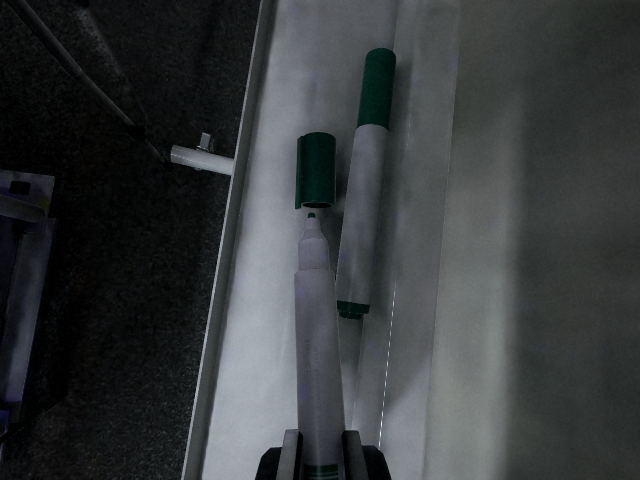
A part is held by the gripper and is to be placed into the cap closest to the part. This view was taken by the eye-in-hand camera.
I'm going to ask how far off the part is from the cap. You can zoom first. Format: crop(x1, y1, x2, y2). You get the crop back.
crop(260, 180, 360, 280)
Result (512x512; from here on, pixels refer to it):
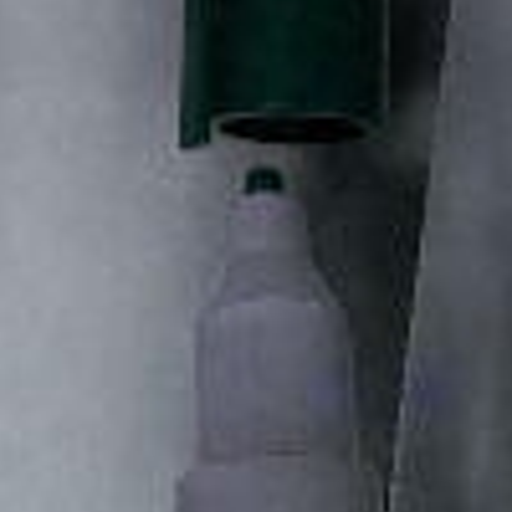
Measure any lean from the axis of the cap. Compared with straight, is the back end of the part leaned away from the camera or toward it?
Toward the camera
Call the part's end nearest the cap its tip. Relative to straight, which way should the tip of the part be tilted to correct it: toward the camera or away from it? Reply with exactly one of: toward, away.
toward
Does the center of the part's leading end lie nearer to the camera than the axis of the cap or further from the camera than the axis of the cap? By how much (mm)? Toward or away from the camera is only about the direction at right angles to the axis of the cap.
Unclear from this view: somewhere between 9.0 mm nearer and 2.0 mm further. A closer look or another angle would help.
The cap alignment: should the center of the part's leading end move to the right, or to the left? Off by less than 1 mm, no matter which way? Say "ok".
right
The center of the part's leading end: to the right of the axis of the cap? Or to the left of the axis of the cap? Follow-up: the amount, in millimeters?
left, 2.7 mm
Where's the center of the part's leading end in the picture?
x=262, y=169
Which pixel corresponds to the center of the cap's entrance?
x=292, y=129
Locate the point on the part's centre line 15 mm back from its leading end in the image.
x=270, y=319
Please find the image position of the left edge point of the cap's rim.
x=219, y=127
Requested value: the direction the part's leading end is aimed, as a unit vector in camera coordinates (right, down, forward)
[-0.05, -0.91, 0.40]
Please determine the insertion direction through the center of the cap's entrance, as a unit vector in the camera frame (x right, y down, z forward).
[0.03, -1.00, 0.08]
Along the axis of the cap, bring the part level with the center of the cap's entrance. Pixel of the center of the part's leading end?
x=264, y=119
